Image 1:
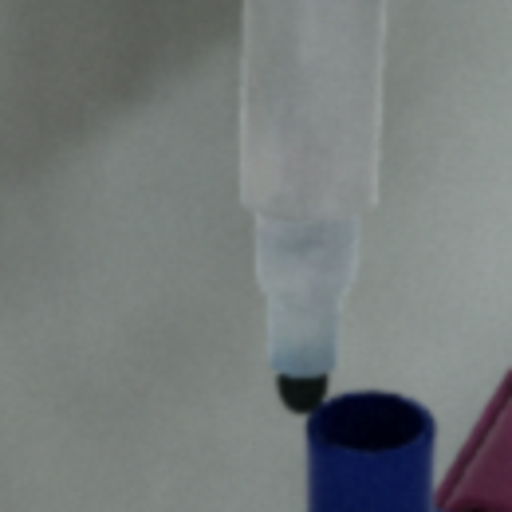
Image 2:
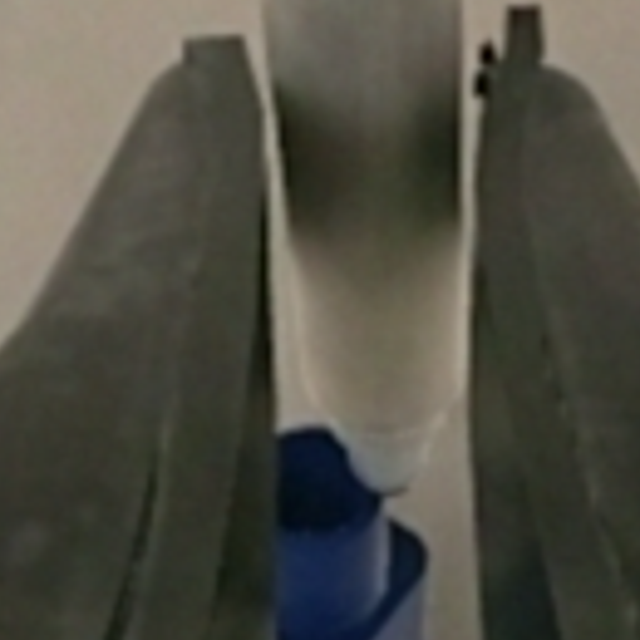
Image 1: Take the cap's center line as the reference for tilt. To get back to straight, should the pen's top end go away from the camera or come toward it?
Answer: Toward
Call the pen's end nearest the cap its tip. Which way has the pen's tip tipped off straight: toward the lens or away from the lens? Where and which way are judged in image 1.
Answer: Toward the lens, by 10.3°.
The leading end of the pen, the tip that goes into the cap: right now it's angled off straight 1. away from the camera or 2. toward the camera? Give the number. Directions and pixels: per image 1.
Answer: 2
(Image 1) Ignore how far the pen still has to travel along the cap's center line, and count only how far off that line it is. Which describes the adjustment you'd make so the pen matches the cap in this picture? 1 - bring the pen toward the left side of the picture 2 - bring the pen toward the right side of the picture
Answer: 2
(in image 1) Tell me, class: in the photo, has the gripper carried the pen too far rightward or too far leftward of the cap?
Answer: It has carried it too far leftward.
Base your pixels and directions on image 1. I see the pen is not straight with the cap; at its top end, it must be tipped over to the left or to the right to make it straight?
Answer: It must be tipped to the left.
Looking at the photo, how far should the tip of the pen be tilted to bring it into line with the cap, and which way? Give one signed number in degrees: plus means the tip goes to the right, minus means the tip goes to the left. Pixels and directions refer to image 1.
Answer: 1.8°
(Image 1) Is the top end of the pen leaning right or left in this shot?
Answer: Right.
